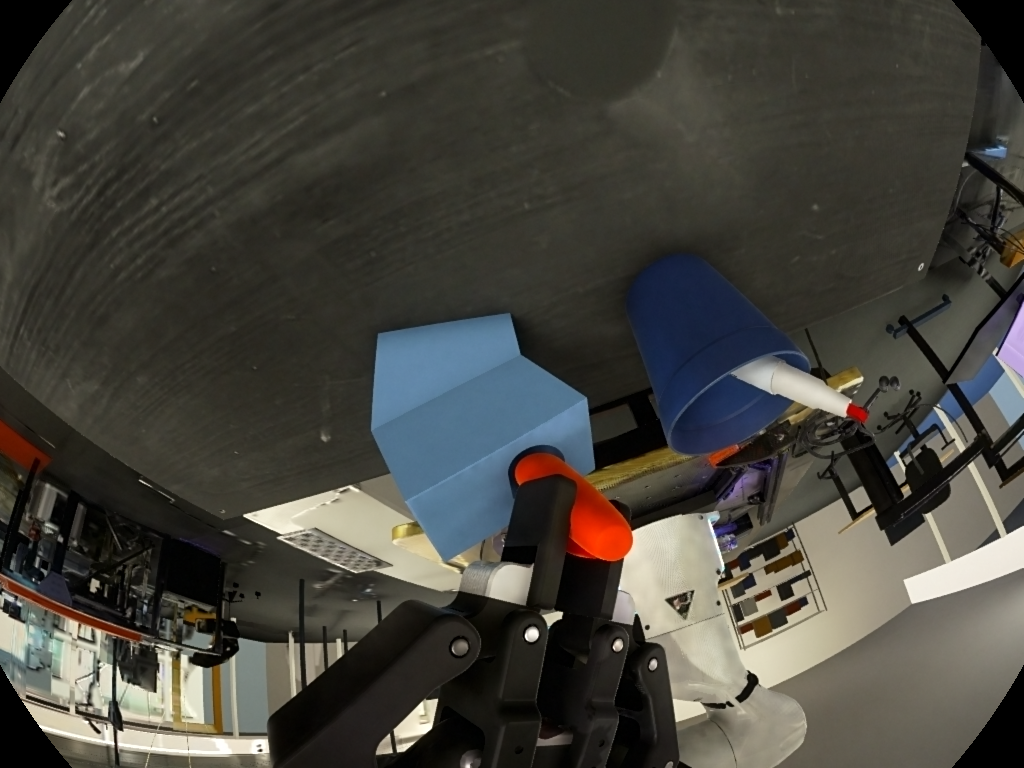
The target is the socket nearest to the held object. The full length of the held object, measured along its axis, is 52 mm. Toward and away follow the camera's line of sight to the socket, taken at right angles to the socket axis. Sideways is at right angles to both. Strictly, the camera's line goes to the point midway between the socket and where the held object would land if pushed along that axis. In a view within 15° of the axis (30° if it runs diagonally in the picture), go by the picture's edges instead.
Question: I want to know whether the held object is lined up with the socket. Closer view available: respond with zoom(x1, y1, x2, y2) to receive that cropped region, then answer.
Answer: zoom(490, 400, 700, 610)
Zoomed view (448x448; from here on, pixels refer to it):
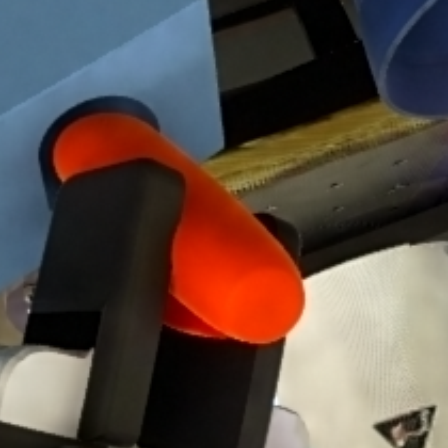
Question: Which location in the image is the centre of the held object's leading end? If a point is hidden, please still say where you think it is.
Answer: (109, 163)
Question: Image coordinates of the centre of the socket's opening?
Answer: (99, 150)
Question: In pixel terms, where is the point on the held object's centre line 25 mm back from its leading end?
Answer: (174, 225)
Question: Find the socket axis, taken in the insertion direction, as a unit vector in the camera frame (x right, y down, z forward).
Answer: [-0.51, -0.39, 0.77]
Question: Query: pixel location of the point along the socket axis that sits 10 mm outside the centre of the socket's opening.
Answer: (131, 182)
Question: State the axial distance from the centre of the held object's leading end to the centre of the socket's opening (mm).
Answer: 4
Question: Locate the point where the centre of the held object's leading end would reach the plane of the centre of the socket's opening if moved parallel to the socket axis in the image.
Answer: (97, 150)
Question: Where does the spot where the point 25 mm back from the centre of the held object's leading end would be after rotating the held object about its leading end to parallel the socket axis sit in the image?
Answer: (199, 250)
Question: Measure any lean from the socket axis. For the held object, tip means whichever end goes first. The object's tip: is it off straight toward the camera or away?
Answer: Away, by 19°.
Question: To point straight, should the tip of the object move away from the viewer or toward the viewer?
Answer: toward
